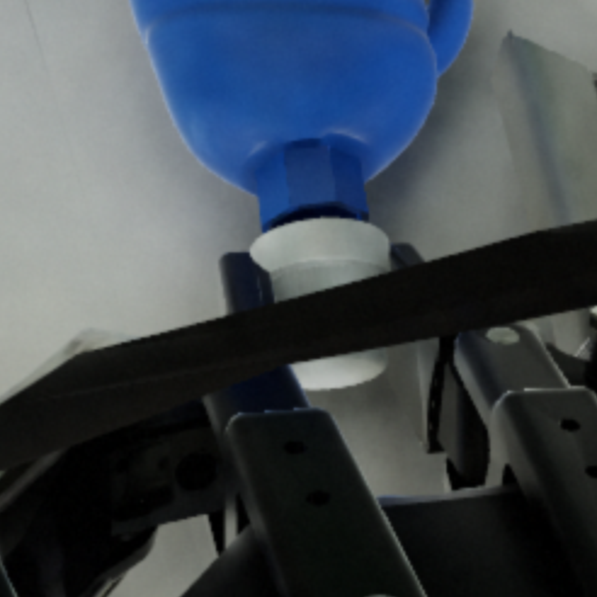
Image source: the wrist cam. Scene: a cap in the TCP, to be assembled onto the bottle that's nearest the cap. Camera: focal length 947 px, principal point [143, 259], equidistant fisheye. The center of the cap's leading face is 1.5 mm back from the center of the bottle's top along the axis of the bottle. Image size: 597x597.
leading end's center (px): [318, 247]
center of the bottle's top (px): [315, 229]
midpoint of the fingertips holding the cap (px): [315, 292]
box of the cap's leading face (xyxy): [248, 215, 387, 275]
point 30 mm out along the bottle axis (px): [335, 393]
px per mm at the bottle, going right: 5.7
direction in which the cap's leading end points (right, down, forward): [-0.03, -0.91, 0.41]
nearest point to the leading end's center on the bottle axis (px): [316, 237]
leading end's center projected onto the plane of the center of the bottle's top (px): [317, 240]
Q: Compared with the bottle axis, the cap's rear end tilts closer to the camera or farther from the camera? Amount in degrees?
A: 3° farther
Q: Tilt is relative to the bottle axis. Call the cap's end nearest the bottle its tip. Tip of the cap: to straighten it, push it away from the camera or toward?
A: Away
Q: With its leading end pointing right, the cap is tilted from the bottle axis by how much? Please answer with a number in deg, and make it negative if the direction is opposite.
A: 1
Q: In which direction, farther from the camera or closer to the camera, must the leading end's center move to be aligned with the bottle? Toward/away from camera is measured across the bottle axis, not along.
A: closer
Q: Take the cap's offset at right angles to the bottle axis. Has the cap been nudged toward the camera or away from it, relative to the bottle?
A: Away from it
